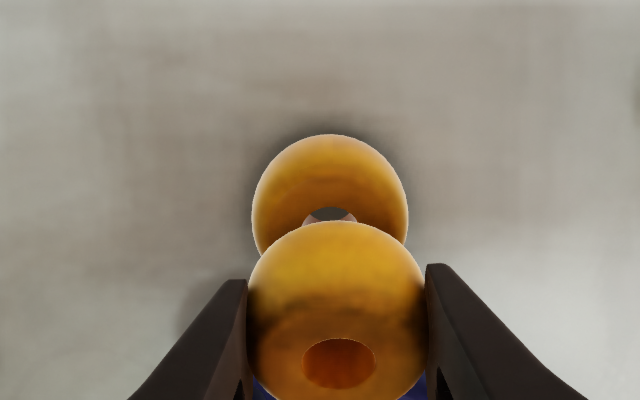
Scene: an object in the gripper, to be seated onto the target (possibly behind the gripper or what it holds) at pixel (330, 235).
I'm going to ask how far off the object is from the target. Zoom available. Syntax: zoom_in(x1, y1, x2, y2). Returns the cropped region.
zoom_in(180, 100, 480, 400)
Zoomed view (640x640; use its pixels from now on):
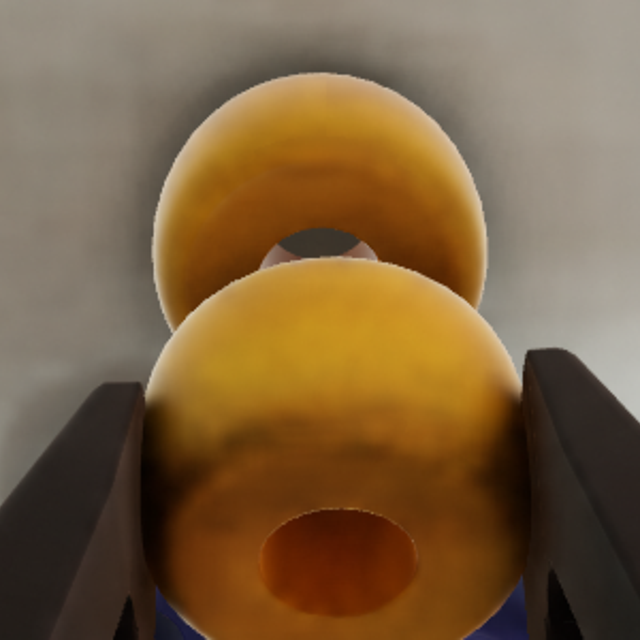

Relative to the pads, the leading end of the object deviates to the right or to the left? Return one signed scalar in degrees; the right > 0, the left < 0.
0

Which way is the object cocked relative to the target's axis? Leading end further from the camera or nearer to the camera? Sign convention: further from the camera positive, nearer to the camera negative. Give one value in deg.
-14

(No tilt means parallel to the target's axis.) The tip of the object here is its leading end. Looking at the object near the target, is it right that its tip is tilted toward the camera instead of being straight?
Yes

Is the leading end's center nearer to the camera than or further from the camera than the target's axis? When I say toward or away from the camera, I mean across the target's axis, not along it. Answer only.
Further

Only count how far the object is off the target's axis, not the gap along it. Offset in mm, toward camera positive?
-2.8 mm
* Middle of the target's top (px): (321, 288)
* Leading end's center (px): (332, 379)
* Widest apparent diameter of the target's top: 308 px
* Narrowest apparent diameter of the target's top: 278 px
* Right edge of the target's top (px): (476, 282)
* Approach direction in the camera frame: [0.00, -0.37, 0.93]
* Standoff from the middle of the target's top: 10.5 mm
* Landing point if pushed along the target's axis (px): (329, 320)
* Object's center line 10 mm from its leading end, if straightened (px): (335, 446)
